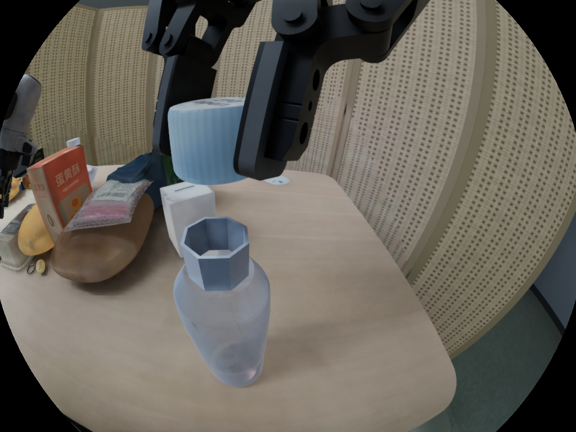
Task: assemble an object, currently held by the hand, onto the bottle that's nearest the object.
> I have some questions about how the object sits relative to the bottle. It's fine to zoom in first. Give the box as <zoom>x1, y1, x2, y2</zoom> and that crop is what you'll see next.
<zoom>100, 60, 330, 290</zoom>
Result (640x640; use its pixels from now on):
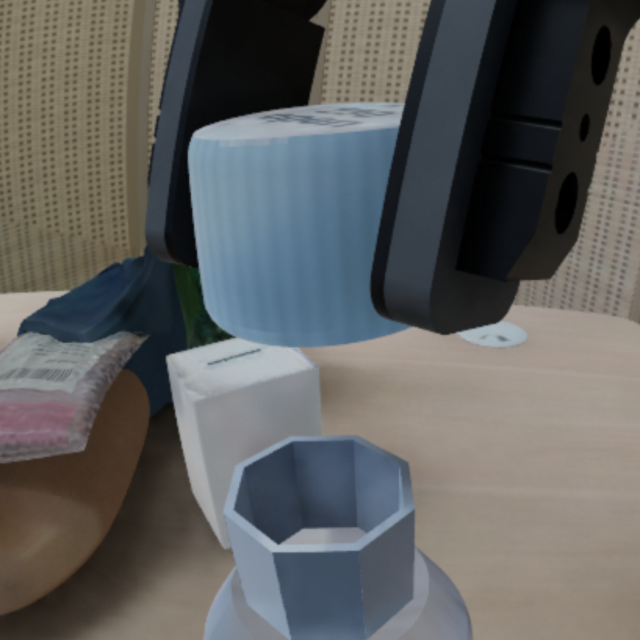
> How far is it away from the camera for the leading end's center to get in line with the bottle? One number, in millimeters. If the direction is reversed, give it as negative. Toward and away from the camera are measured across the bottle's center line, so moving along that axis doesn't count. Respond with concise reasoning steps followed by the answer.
Leading end at (333, 285), bottle at (319, 486)
Gap along the axis ≈ 26.8 mm
Pushed straight on, it lands at (337, 455)
Its miss has a component of 29.8 px farther from the camera
Scale that way ≈ 4.0 px/mm
Offset = 29.8 / 4.0 = 7.4 mm
So: -7.4
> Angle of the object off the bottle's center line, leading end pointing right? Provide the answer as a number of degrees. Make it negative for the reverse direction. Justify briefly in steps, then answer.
Leading end at (333, 285)
20 mm back along its center line: (325, 133)
If it were straight, that would be at (339, 132)
The difference has a component of 13.7 px left
At about 8.29 px/mm, that's 13.7 / 8.29 = 1.7 mm
Its top leans asin(1.7 / 20) = 5° that way, so its leading end points right
So: 5
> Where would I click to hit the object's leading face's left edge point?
(208, 301)
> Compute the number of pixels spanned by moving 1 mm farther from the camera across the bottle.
4.3
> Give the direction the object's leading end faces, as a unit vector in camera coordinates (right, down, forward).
[-0.08, 0.78, 0.61]
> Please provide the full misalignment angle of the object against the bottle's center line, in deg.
7
